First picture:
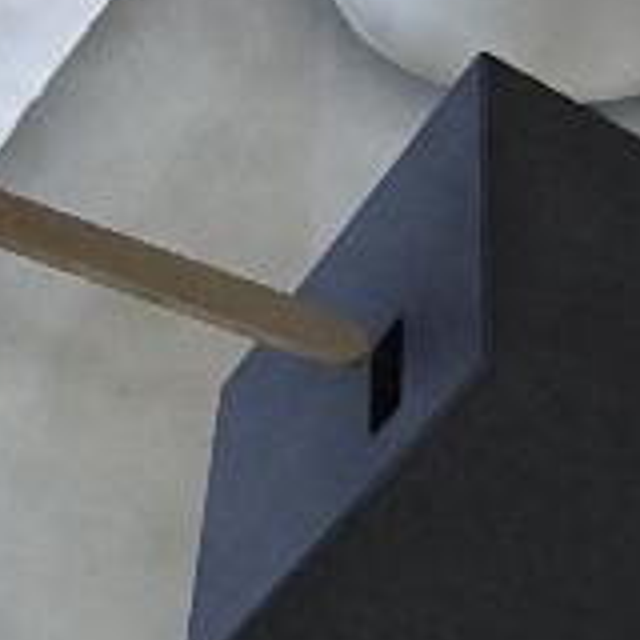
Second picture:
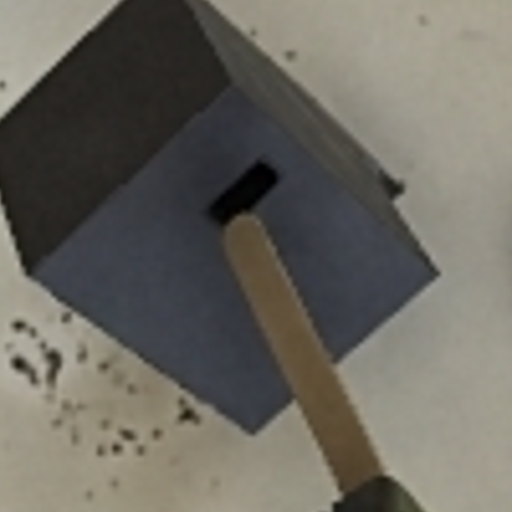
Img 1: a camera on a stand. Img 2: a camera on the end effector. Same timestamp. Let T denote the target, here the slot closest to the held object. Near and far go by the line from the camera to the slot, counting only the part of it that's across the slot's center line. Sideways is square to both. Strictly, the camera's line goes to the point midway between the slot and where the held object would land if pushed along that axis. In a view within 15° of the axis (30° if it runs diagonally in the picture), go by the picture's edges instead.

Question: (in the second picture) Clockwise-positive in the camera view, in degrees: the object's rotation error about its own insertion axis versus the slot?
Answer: -8°
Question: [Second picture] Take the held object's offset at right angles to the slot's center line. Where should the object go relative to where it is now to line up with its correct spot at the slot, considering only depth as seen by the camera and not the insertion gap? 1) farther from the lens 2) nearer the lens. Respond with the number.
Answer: 2
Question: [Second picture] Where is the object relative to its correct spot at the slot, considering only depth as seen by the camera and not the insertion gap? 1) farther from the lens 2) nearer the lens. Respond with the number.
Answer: 1
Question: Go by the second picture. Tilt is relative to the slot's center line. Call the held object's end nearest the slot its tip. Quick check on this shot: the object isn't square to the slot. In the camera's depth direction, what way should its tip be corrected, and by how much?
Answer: Away from the camera, 10°
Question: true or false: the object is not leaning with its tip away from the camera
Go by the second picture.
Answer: true
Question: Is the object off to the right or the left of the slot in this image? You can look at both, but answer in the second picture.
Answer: The left
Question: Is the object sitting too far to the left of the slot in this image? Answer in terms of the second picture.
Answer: Yes
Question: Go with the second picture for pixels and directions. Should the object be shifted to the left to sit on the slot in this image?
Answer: No
